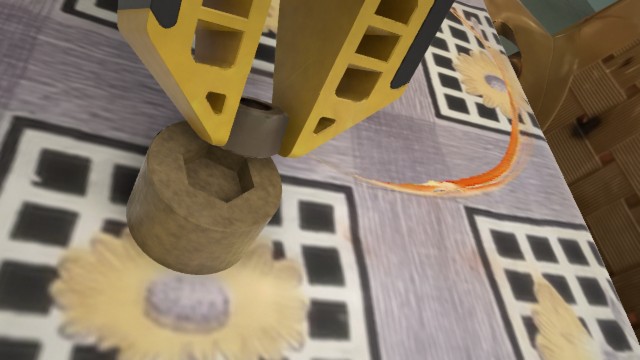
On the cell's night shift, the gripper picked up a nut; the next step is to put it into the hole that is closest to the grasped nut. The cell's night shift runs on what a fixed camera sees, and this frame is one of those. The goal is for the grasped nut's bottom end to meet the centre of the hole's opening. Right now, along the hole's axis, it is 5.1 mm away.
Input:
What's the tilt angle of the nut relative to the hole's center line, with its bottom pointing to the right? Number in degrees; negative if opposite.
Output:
+14

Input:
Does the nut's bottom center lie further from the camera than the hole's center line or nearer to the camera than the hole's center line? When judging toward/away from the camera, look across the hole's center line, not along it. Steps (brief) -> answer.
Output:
Bottom at (243, 146), hole at (218, 170)
Gap along the axis ≈ 5.1 mm
Pushed straight in, it lands at (236, 157)
Its miss has a component of 20.3 px further from the camera
Scale that way ≈ 2.45 px/mm
Offset = 20.3 / 2.45 = 8.3 mm
So: further

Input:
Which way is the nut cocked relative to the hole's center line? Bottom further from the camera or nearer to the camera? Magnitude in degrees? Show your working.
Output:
If it were straight, the nut would be seen about 47° from end-on
It's seen about 73° from end-on
Its tail end leans 73 - 47 = 26° further from the camera, so its bottom points nearer to the camera
So: 26° nearer

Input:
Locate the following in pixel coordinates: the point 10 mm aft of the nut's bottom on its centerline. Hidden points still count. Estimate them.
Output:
(251, 113)

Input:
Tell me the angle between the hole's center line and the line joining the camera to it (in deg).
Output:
44

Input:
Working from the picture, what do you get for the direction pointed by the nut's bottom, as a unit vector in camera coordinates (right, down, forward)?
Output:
[-0.29, 0.91, 0.31]

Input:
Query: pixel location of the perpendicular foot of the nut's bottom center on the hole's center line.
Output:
(225, 159)

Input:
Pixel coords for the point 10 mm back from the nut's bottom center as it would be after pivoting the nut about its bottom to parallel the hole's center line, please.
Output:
(256, 123)

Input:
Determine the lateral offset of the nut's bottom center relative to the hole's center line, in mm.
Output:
8.7
